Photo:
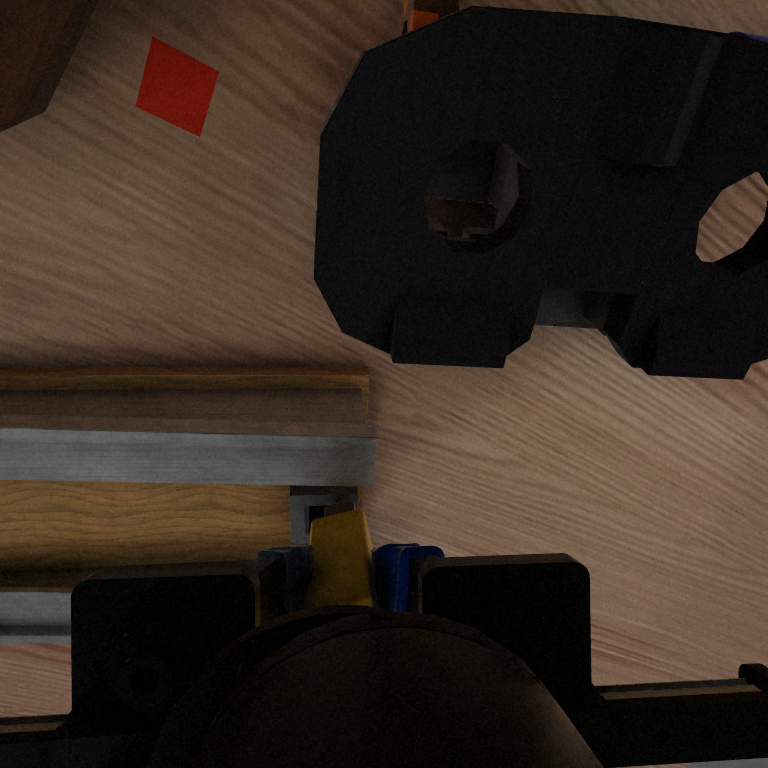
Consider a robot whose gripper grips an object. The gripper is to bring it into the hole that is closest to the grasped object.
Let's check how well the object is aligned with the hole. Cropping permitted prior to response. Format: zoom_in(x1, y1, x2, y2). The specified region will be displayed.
zoom_in(270, 460, 450, 640)
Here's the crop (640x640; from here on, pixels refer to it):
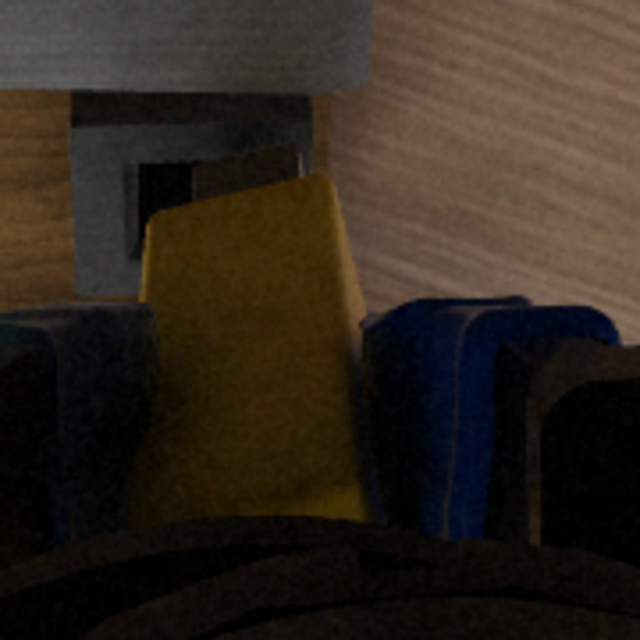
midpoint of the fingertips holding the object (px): (262, 402)
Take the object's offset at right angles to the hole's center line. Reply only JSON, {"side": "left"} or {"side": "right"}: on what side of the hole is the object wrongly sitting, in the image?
{"side": "right"}
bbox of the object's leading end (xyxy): [199, 135, 312, 240]
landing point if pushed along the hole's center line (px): (254, 161)
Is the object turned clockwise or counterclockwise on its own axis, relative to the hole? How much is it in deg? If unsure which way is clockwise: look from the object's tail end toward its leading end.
counterclockwise, 14°
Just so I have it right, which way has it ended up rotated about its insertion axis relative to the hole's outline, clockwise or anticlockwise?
Anticlockwise
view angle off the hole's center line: 46°
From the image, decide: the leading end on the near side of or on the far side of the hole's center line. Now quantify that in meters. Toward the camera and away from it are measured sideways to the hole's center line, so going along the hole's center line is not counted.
near side, 0.007 m
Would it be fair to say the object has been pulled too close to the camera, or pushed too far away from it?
pulled
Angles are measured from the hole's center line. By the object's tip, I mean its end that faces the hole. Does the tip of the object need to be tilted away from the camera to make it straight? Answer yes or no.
no
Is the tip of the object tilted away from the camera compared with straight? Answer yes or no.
yes
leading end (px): (256, 188)
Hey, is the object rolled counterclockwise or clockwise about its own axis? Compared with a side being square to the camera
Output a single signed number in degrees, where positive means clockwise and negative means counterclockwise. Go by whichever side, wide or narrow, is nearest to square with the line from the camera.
-11
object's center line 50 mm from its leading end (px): (264, 448)
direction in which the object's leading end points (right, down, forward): [-0.09, -0.23, 0.97]
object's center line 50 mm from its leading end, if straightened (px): (278, 580)
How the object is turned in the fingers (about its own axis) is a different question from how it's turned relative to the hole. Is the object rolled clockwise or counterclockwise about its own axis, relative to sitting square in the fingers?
counterclockwise
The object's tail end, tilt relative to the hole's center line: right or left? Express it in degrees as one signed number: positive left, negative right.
1
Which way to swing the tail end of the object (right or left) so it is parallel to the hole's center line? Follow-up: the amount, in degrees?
right, 1°
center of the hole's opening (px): (192, 211)
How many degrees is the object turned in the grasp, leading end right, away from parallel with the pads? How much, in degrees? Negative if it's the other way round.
-1
